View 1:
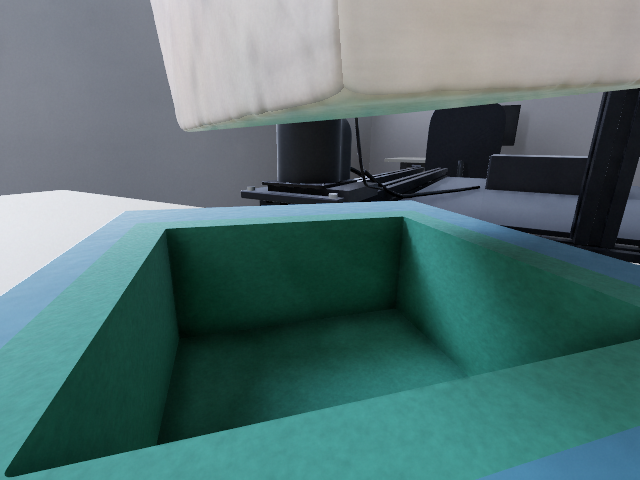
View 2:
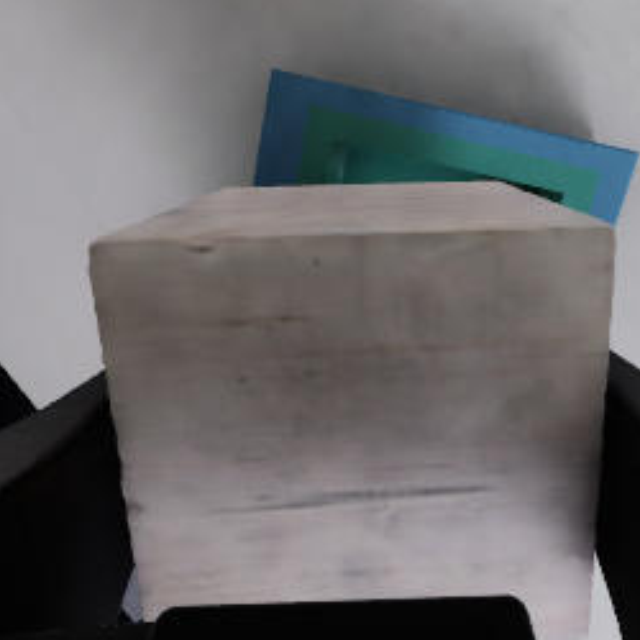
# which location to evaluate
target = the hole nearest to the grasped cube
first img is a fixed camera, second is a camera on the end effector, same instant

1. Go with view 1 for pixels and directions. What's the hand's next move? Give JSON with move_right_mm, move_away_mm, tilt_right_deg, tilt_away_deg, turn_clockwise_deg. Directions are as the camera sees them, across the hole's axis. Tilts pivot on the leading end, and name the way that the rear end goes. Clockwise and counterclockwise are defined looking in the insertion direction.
{"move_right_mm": -10.4, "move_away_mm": -11.7, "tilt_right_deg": 5, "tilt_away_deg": 4, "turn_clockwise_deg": 14}
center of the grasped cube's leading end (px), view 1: (389, 112)
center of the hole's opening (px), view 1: (336, 260)
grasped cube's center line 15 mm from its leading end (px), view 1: (388, 36)
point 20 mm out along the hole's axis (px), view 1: (338, 169)
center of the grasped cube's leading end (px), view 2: (367, 310)
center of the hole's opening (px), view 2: (420, 274)
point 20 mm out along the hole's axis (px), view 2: (418, 290)
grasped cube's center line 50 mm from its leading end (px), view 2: (365, 384)
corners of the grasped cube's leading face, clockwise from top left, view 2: (226, 187), (498, 179), (493, 420), (248, 429)
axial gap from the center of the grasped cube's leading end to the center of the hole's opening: 32.3 mm
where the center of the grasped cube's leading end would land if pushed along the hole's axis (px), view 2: (378, 281)
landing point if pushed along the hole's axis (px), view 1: (380, 247)

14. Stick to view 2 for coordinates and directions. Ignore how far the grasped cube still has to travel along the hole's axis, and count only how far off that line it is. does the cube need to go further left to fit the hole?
no

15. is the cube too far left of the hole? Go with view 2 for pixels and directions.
yes
